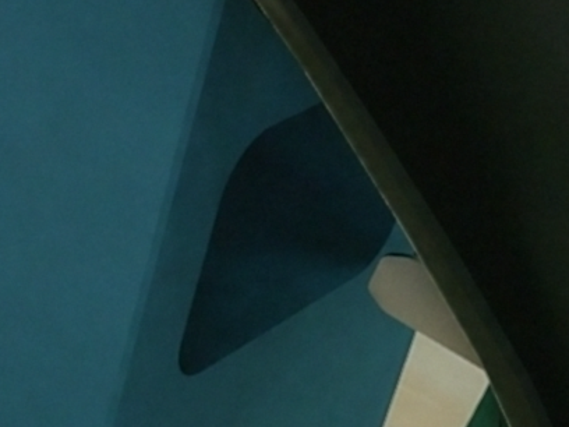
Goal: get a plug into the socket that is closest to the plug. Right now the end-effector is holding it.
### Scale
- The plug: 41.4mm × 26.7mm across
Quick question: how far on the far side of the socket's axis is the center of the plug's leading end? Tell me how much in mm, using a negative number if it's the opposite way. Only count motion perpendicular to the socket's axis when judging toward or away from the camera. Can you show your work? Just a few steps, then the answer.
Leading end at x=399, y=252, socket at x=318, y=207
Gap along the axis ≈ 9.8 mm
Pushed straight in, it lands at x=317, y=208
Its miss has a component of 0.2 px toward the camera
Scale that way ≈ 3.61 px/mm
Offset = 0.2 / 3.61 = 0.1 mm
So: -0.1
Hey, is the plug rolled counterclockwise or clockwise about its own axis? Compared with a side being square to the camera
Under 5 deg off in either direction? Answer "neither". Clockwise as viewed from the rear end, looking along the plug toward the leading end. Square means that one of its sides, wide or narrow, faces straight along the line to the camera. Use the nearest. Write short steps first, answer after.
Across its leading end, its midline runs from x=388, y=274 to x=410, y=230
Square to the camera, that would run from x=385, y=275 to x=413, y=229
So it's rolled about 23° counterclockwise
So: Counterclockwise
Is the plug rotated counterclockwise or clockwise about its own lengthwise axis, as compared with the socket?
Clockwise
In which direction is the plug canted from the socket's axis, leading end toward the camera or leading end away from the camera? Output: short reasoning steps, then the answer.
If it were straight, the plug would be seen about 71° from end-on
It's seen about 79° from end-on
Its rear end leans 79 - 71 = 8° away from the camera, so its leading end points toward the camera
So: Toward
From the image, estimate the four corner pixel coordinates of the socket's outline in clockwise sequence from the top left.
x=236, y=142, x=457, y=37, x=383, y=259, x=166, y=393
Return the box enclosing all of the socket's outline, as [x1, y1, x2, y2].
[166, 37, 457, 393]
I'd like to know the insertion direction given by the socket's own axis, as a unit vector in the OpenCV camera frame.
[-0.78, -0.45, 0.43]
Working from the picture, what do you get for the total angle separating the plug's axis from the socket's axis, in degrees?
8 deg
